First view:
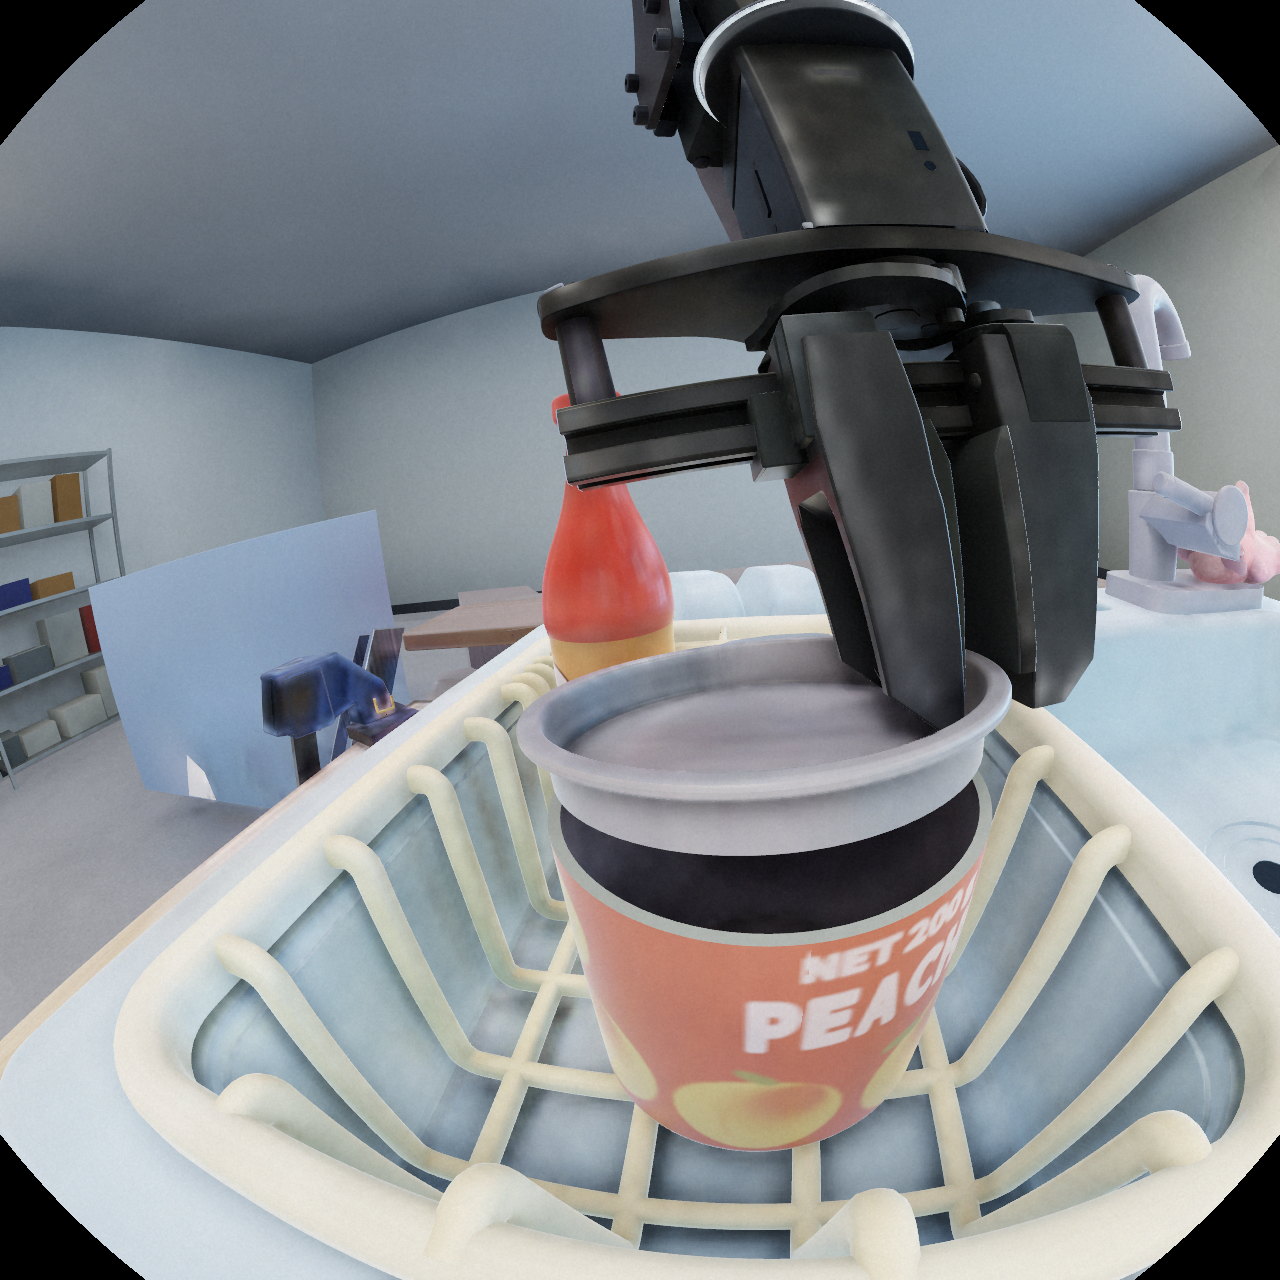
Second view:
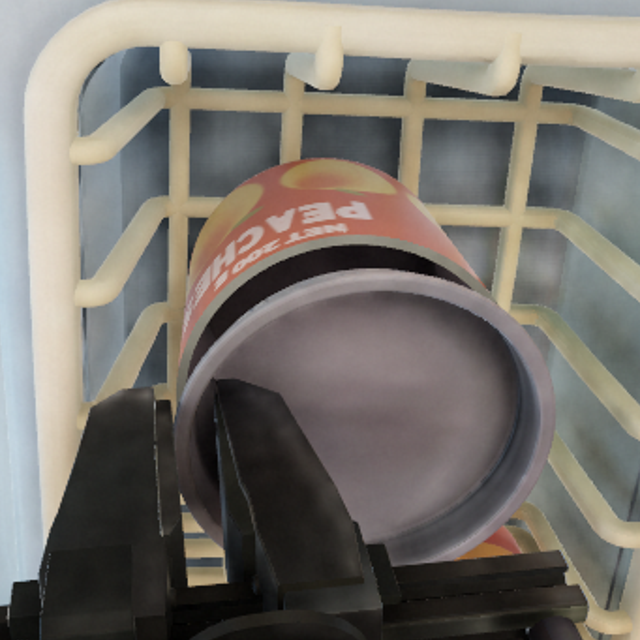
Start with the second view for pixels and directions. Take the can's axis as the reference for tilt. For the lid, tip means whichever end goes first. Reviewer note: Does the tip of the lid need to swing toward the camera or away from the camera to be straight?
The tip needs to swing 6° away from the camera.
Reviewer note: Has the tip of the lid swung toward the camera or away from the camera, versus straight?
The tip has swung 6° toward the camera.
